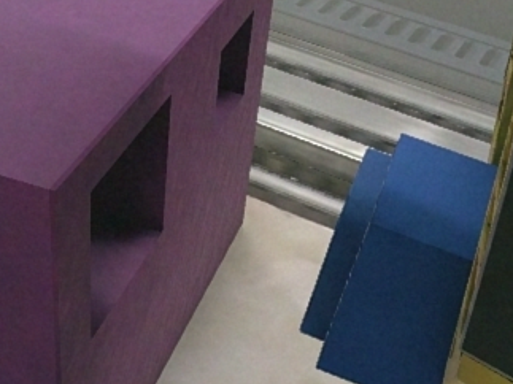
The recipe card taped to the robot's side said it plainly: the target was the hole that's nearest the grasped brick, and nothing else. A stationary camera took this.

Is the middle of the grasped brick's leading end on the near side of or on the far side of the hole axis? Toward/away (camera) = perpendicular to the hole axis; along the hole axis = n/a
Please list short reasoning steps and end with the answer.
Leading end at (333,237), hole at (132,214)
Gap along the axis ≈ 35.0 mm
Pushed straight in, it lands at (148,184)
Its miss has a component of 6.8 px to the far side
Scale that way ≈ 1.67 px/mm
Offset = 6.8 / 1.67 = 4.1 mm
Answer: Far side
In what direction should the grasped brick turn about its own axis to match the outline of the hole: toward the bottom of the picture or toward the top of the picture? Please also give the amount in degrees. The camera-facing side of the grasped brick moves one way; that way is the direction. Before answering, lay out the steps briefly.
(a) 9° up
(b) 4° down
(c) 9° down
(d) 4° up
Across its leading end, its midline runs from (313,293) to (355,175)
Matched to the hole, that would run from (314,290) to (354,178)
So it's rolled about 4° toward the top of the picture
Answer: b
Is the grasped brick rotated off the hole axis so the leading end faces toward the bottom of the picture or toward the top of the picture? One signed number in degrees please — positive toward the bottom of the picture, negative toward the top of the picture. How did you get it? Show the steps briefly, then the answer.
Leading end at (333,237)
20 mm back along its center line: (442,278)
If it were straight, that would be at (446,269)
The difference has a component of 8.8 px toward the bottom of the picture
At about 5.82 px/mm, that's 8.8 / 5.82 = 1.5 mm
Its tail end leans asin(1.5 / 20) = 4° that way, so its leading end points toward the top of the picture
Answer: -4
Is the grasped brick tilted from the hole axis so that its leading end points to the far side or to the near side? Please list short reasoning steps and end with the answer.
If it were straight, the grasped brick would be seen about 86° from end-on
It's seen about 89° from end-on
Its tail end leans 89 - 86 = 3° to the far side, so its leading end points to the near side
Answer: Near side
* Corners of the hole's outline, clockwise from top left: (171,93), (162,231), (90,340), (90,192)
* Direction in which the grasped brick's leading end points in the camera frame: [-0.93, -0.34, 0.11]
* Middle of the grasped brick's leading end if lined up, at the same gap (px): (322,270)
